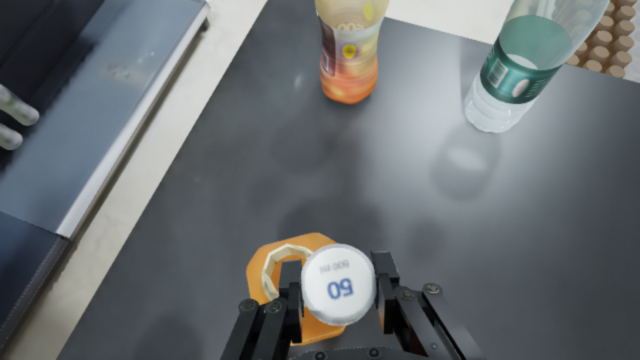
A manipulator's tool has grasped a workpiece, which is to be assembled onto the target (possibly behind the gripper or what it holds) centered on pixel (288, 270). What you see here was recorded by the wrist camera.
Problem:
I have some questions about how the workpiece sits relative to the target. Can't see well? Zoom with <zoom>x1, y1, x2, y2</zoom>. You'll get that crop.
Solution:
<zoom>220, 110, 470, 360</zoom>
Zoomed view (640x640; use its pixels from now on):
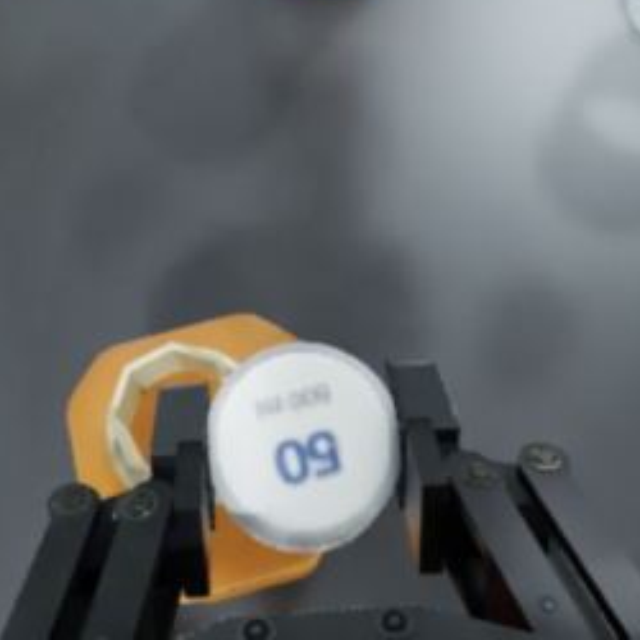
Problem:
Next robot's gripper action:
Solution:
Move the workpiece 24 mm left and 10 mm up in the image. Then guide it straight on.
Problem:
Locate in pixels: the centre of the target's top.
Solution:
(175, 410)
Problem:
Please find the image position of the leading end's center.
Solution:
(302, 456)
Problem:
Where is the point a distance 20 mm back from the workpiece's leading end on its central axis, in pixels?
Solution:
(303, 438)
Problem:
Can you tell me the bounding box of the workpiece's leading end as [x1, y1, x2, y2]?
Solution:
[212, 366, 393, 552]
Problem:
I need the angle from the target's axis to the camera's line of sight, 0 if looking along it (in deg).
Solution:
12.0 deg
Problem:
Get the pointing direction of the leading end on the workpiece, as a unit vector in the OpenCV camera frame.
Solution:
[0.04, 0.39, 0.92]
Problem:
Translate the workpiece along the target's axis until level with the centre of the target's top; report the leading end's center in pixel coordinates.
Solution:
(302, 463)
